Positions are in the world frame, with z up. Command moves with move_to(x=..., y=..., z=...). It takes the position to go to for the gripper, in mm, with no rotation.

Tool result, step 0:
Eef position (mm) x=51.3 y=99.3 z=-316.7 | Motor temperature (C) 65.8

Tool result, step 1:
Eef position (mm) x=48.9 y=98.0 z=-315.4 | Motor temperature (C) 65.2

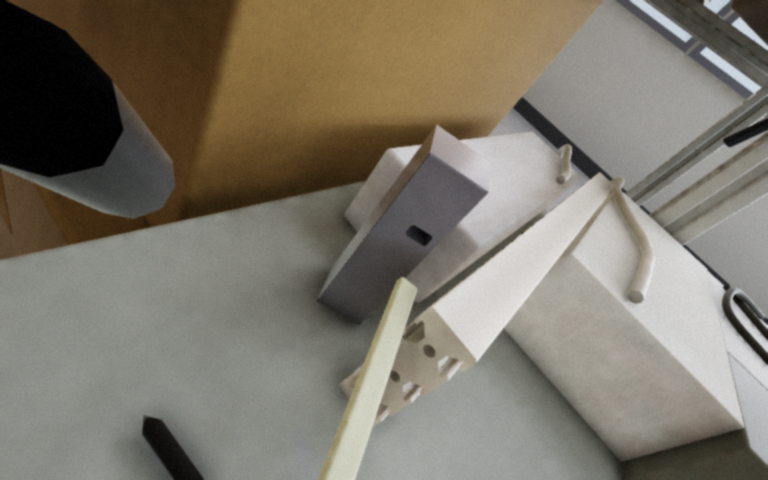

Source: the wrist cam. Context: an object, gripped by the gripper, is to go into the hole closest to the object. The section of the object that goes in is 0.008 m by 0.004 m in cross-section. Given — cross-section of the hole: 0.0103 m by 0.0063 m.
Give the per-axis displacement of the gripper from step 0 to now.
x=-2.4 y=-1.3 z=1.3
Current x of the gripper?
48.9
